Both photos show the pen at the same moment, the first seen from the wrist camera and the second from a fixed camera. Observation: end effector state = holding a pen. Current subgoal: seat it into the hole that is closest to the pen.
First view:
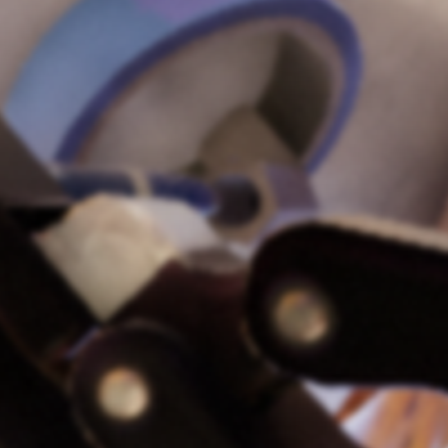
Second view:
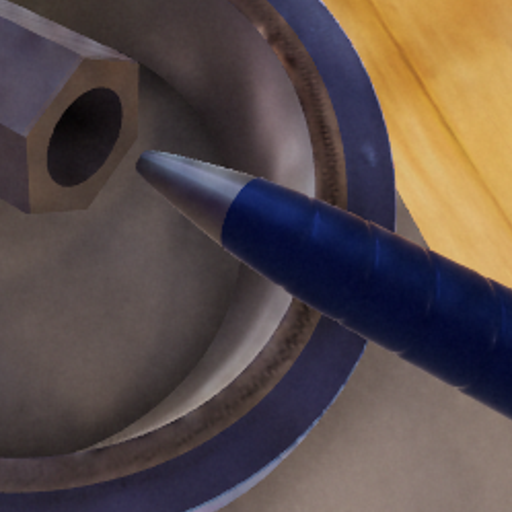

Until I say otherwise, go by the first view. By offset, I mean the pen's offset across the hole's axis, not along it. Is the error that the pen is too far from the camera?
Yes

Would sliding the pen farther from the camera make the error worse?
Yes

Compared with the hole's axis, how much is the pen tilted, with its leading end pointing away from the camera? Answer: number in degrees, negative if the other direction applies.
-0.1
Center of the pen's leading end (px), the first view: (216, 200)
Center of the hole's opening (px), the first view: (233, 200)
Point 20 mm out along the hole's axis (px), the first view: (204, 200)
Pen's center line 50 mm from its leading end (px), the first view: (122, 199)
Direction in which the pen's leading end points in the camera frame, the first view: [0.39, 0.11, 0.91]
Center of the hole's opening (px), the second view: (85, 137)
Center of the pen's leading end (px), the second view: (143, 161)
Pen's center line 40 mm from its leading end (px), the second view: (470, 332)
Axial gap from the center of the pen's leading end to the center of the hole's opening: 7.4 mm
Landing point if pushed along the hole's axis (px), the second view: (94, 135)
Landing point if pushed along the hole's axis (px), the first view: (226, 200)

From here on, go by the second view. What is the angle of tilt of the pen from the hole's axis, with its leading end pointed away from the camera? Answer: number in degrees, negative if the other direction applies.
0.0

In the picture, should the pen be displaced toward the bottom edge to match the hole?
Yes

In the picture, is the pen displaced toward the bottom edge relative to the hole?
No
